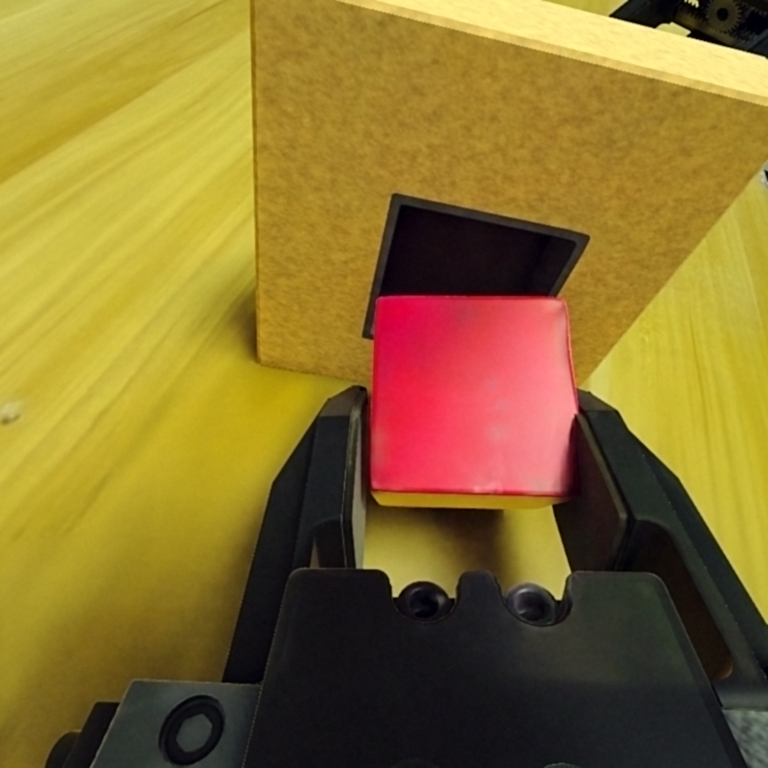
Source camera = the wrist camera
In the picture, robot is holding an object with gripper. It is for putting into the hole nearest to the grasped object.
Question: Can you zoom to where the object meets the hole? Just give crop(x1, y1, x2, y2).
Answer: crop(318, 120, 768, 570)
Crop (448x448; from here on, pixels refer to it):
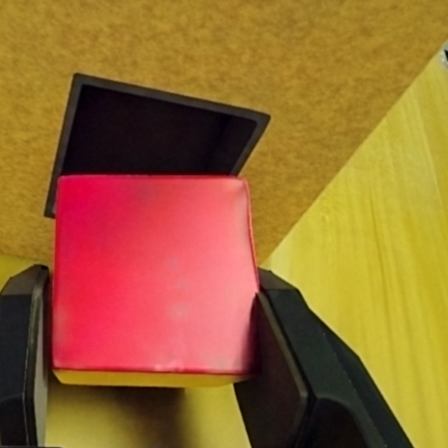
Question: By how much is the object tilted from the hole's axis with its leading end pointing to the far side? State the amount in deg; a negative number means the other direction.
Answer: -21
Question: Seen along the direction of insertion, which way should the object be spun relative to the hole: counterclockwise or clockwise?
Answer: It should be spun clockwise.
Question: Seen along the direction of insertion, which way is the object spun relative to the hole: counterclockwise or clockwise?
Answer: It's spun counterclockwise.
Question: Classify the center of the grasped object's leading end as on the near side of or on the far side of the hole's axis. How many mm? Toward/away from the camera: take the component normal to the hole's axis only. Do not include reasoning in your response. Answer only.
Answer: far side, 4 mm
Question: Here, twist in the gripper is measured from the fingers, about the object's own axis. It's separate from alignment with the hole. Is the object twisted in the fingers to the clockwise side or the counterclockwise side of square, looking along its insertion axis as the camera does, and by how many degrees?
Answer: the clockwise side, 2 degrees
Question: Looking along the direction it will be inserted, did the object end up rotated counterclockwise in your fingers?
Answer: No
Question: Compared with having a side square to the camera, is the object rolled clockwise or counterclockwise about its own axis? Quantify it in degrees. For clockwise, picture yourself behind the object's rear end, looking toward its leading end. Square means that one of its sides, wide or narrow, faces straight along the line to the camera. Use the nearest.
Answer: clockwise, 7 degrees
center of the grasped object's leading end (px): [142, 212]
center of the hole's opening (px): [144, 172]
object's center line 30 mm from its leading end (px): [145, 337]
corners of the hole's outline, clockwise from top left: [81, 83], [262, 121], [191, 238], [51, 213]
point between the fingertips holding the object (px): [142, 267]
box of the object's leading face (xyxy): [56, 173, 252, 240]
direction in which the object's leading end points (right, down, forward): [0.03, -0.96, 0.29]
